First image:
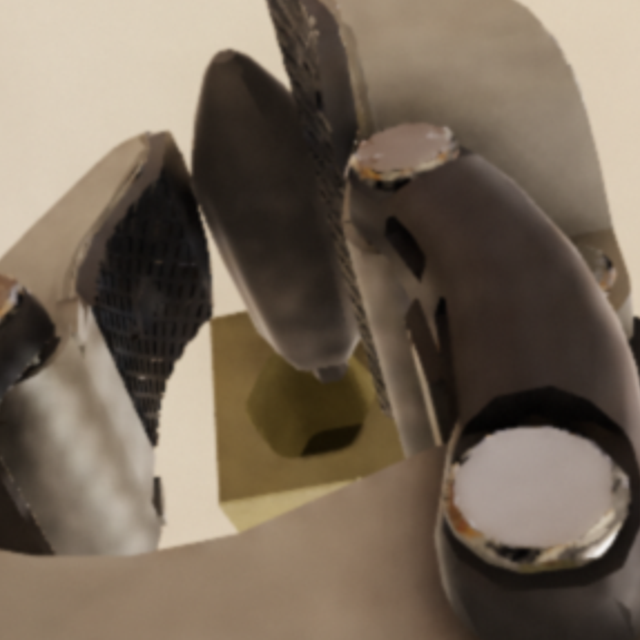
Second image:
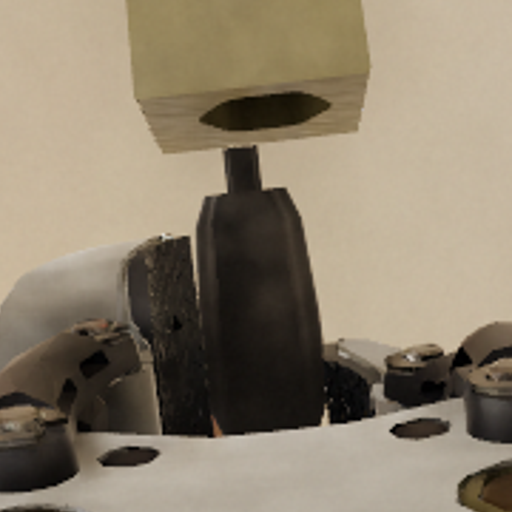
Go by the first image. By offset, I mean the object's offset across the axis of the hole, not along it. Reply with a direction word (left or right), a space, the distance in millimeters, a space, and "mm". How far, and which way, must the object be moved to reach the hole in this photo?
left 5 mm
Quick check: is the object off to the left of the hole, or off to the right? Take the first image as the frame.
It's off to the right.
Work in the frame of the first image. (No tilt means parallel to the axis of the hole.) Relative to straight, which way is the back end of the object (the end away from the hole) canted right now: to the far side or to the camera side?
Far side
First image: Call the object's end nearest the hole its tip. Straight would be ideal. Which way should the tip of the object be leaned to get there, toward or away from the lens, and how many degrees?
Away from the lens, 11°
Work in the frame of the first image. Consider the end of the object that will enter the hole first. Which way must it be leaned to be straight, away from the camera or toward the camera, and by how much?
Away from the camera, 11°
